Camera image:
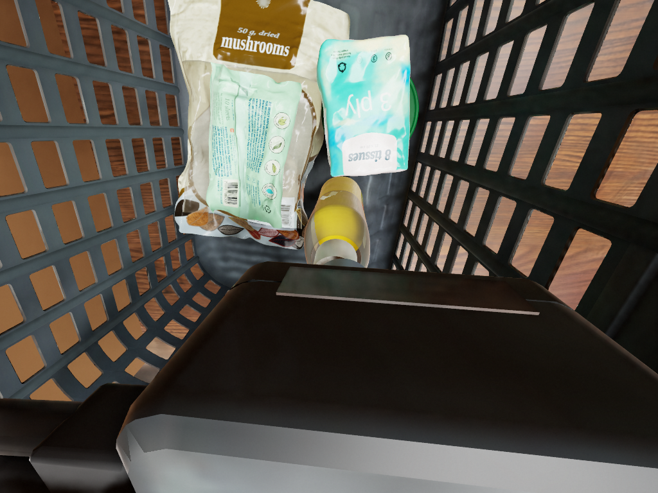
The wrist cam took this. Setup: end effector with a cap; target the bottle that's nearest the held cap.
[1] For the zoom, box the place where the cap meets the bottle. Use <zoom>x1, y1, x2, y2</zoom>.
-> <zoom>290, 230, 400, 340</zoom>
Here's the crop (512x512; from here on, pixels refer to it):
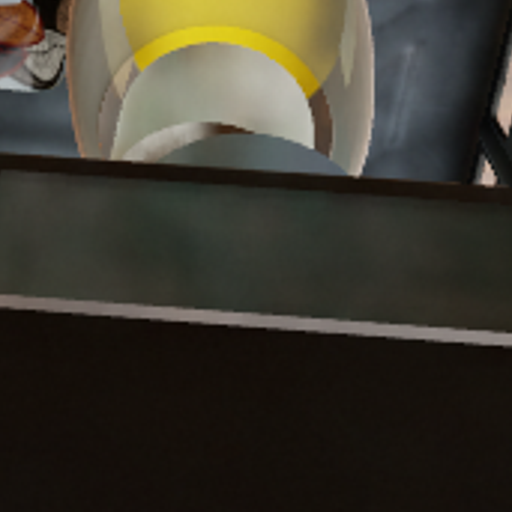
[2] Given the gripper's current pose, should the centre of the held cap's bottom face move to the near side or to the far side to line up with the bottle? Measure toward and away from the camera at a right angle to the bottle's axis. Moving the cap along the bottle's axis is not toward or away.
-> near side
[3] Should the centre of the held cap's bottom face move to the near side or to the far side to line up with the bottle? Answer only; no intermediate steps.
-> near side
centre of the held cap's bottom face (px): (245, 252)
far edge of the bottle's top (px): (200, 312)
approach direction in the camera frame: [0.07, -0.40, 0.92]
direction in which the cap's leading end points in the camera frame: [0.06, -0.40, 0.91]
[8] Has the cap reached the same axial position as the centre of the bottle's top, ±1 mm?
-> no
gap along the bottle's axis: 3.2 mm
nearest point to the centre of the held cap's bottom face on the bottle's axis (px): (205, 235)
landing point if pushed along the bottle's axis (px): (245, 239)
